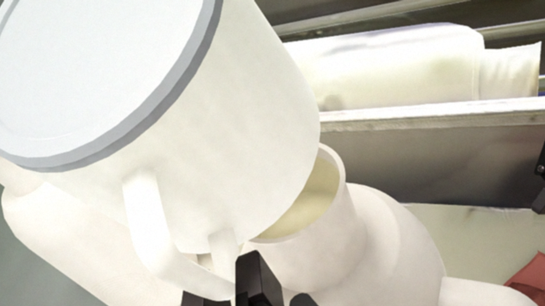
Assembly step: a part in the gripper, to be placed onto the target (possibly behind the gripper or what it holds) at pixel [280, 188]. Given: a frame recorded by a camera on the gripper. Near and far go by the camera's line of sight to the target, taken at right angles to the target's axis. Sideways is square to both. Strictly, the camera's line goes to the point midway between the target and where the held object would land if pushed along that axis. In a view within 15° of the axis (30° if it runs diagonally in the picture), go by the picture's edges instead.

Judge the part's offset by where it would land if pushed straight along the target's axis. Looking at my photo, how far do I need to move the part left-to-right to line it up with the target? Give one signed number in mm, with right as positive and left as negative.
+15.6 mm
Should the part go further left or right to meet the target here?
right
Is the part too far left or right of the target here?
left
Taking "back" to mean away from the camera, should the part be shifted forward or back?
back
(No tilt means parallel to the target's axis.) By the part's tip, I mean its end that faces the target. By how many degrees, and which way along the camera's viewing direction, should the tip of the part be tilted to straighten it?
18° toward the camera
